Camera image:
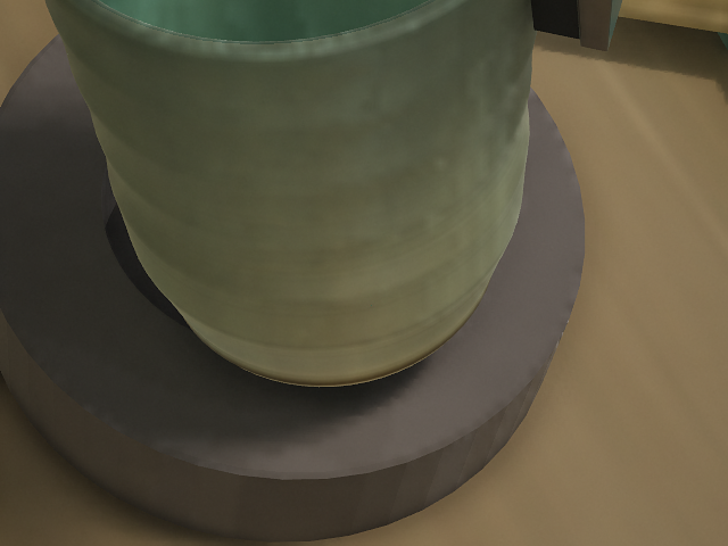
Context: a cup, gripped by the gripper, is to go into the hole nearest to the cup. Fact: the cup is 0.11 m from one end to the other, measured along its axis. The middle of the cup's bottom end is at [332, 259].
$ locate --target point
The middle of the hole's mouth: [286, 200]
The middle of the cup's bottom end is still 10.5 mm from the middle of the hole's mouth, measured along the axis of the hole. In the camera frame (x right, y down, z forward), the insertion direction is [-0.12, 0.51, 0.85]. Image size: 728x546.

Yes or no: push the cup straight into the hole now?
No. Tilt the cup's rear end 11 deg right, pivoting on its bottom. Move the cup 11.3 mm left and 18.3 mm farther from the camera. Then guide it straight in.
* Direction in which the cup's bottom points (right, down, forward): [0.07, 0.55, 0.83]
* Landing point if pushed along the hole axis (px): [326, 286]
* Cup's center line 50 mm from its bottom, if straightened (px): [363, 111]
